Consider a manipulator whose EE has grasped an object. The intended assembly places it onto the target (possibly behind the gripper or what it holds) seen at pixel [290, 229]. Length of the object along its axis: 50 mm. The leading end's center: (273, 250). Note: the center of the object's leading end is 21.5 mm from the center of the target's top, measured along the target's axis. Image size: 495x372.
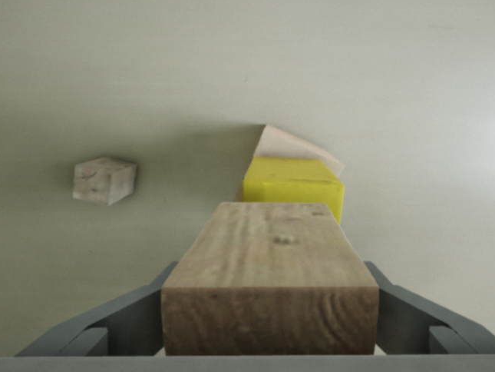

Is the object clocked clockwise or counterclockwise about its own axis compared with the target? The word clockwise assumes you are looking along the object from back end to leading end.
Counterclockwise

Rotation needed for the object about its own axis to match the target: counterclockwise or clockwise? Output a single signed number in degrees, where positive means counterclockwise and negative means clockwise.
-2.3

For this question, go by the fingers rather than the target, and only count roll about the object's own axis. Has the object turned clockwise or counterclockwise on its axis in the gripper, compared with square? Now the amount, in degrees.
0.2° clockwise

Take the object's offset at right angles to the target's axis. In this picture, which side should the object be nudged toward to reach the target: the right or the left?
It should be nudged toward the right.

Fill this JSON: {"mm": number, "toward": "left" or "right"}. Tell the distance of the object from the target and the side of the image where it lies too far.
{"mm": 10, "toward": "left"}

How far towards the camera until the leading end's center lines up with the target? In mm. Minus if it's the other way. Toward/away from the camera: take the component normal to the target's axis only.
-3

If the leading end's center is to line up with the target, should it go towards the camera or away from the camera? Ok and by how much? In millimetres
3 mm away

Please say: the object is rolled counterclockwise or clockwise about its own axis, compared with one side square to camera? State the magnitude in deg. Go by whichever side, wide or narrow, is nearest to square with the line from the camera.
0.7° counterclockwise

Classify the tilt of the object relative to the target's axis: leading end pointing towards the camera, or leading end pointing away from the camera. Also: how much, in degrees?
4.5° away

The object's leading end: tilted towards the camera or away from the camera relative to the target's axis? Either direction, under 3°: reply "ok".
Away

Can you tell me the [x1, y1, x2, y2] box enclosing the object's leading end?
[221, 201, 325, 296]

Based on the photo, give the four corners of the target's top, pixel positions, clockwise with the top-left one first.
(241, 180), (345, 184), (334, 273), (240, 270)

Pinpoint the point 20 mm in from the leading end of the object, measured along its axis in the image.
(272, 282)

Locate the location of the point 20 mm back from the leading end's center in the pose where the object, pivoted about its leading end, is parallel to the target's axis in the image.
(272, 285)

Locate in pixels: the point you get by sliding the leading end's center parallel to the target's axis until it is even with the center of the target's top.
(273, 225)
